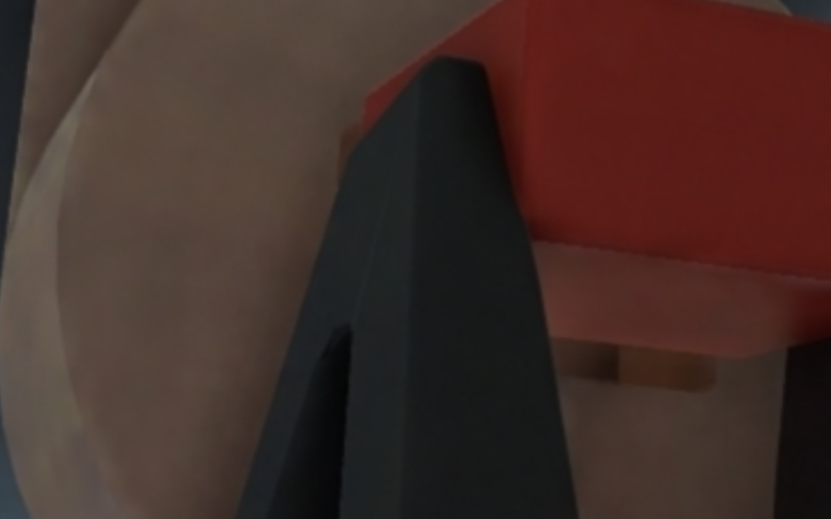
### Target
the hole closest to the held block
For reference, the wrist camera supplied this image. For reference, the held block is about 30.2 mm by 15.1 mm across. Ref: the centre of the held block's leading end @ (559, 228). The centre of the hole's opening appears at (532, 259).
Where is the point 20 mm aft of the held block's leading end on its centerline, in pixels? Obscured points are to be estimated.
(694, 170)

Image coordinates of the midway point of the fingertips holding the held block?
(658, 141)

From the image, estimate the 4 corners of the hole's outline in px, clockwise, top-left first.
(341, 119), (714, 184), (717, 395), (322, 346)

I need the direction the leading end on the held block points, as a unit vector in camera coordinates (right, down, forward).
[-0.45, 0.31, 0.84]

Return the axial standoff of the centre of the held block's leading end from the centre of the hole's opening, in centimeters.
1.8

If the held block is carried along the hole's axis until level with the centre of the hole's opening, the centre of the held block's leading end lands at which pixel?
(463, 293)

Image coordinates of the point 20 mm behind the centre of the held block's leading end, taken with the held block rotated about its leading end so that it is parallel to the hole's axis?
(694, 137)

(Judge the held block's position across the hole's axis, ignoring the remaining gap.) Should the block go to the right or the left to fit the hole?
It should go to the right.

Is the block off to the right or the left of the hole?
It's off to the left.

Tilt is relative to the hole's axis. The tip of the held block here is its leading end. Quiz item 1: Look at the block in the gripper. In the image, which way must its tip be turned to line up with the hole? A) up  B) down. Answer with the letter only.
B

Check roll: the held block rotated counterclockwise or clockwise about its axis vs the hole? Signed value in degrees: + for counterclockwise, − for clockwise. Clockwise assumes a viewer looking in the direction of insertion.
1

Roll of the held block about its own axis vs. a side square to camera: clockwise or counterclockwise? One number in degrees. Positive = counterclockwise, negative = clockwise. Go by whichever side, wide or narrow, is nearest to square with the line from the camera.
-28

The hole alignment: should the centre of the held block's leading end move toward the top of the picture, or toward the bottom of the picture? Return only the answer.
up

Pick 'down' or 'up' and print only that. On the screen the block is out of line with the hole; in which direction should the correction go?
up
